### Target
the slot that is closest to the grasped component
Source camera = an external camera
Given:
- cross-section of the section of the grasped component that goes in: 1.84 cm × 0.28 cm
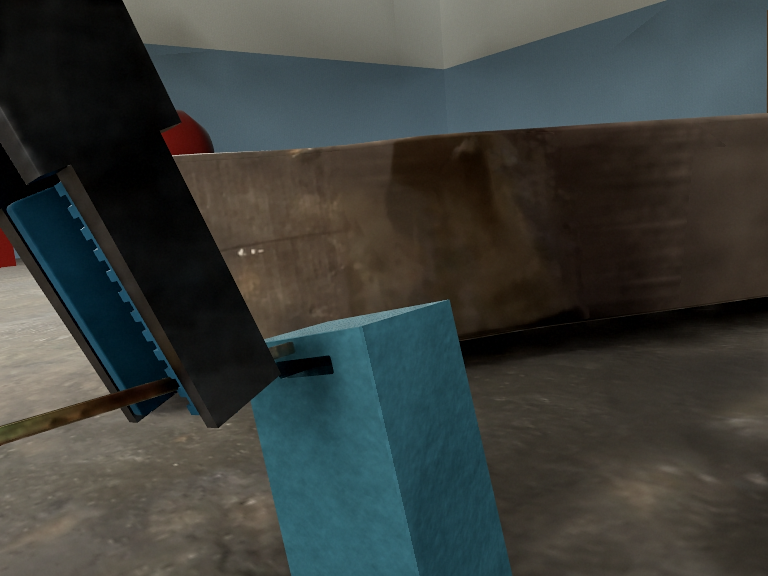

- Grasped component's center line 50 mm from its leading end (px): (67, 415)
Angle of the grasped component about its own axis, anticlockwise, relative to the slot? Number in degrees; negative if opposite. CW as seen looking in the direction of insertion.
6
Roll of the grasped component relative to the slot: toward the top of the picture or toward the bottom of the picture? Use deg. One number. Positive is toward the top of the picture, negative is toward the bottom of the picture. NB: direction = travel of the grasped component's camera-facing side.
6
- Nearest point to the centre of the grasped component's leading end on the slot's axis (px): (295, 370)
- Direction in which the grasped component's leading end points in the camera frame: [0.66, -0.16, 0.74]
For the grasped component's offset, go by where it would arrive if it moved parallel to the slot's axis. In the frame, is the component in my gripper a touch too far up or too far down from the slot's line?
up
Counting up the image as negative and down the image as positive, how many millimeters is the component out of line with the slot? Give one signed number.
-5.3 mm
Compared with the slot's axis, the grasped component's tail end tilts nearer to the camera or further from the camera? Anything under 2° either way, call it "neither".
neither
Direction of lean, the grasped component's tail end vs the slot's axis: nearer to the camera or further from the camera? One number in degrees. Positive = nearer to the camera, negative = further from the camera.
-1
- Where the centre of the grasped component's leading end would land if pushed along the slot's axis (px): (298, 345)
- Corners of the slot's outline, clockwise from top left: (275, 362), (330, 355), (334, 373), (279, 379)
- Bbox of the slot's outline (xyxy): [275, 355, 334, 379]
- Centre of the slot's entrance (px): (303, 367)
